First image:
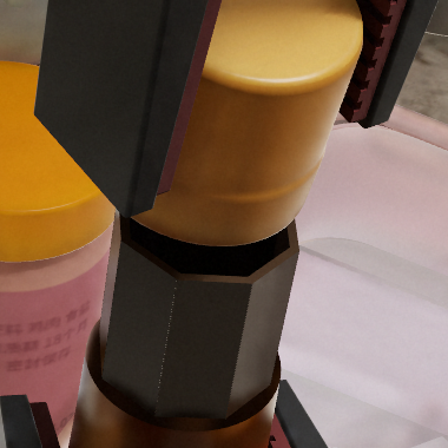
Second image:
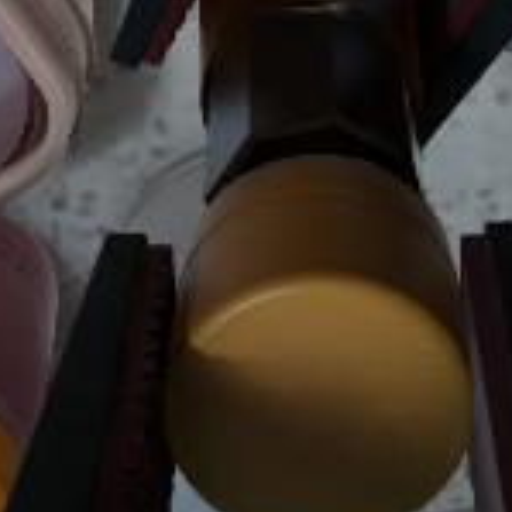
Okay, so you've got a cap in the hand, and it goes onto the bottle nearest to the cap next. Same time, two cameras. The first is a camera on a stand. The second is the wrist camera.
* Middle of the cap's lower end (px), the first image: [198, 165]
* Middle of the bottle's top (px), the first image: [208, 219]
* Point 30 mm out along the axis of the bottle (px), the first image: [236, 59]
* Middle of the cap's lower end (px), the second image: [318, 275]
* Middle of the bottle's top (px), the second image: [317, 214]
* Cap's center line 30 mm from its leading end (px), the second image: [319, 406]
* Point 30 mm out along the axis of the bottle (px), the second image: [324, 360]
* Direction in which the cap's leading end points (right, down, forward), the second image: [-0.05, -0.41, 0.91]
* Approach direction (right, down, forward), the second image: [-0.07, -0.51, 0.86]
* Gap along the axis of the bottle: 7 mm
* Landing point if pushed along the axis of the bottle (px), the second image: [317, 242]
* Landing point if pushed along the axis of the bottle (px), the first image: [192, 203]
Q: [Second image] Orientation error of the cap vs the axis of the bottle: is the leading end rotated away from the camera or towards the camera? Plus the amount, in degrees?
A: Away, 6°
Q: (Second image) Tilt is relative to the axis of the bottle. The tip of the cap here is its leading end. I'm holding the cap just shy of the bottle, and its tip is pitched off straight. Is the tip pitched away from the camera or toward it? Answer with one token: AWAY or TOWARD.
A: AWAY
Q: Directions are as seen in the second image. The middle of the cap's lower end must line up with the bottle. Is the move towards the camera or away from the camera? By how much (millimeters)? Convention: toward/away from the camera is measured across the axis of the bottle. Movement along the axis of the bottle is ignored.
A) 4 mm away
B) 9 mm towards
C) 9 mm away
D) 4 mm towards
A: D
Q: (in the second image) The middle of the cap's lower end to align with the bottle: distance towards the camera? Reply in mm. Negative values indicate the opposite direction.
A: 4
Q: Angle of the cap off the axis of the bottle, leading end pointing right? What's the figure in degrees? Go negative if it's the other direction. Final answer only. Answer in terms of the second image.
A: 1
